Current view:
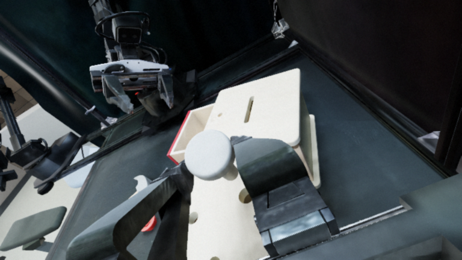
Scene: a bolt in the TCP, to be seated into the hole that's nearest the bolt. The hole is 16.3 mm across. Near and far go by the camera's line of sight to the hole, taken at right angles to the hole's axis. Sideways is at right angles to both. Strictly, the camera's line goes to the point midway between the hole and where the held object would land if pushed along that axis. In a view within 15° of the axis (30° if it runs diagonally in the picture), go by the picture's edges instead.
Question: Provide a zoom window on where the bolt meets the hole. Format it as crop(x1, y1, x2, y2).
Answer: crop(190, 110, 300, 220)
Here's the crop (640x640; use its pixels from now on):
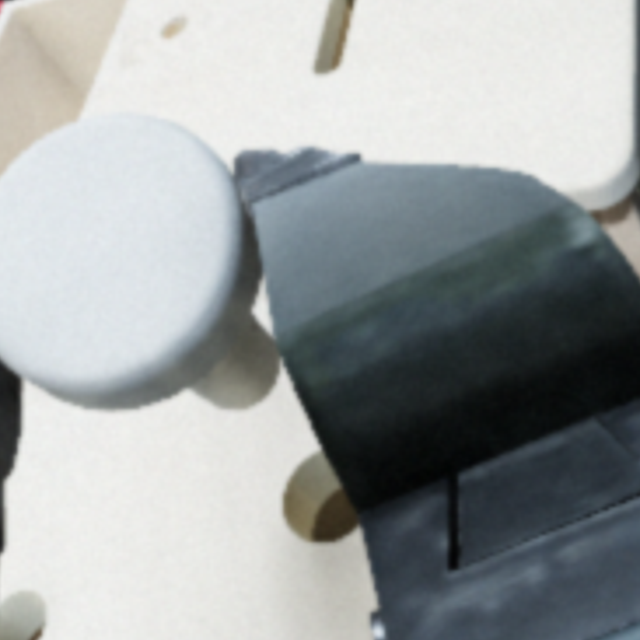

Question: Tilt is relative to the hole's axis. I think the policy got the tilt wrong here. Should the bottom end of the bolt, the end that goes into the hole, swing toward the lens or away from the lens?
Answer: toward

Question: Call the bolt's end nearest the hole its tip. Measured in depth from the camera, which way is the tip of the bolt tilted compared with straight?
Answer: Away from the camera

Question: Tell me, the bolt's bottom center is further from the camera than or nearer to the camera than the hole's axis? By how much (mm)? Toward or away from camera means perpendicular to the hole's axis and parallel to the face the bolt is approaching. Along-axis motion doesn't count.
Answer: 8.3 mm further

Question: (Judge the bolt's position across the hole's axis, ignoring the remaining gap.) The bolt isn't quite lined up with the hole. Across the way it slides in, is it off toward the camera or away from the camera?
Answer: away
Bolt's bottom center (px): (237, 366)
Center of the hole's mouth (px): (329, 493)
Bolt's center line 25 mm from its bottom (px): (184, 319)
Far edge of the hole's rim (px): (302, 461)
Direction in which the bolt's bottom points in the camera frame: [0.29, 0.43, 0.86]
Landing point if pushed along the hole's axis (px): (311, 452)
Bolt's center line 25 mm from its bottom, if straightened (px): (156, 270)
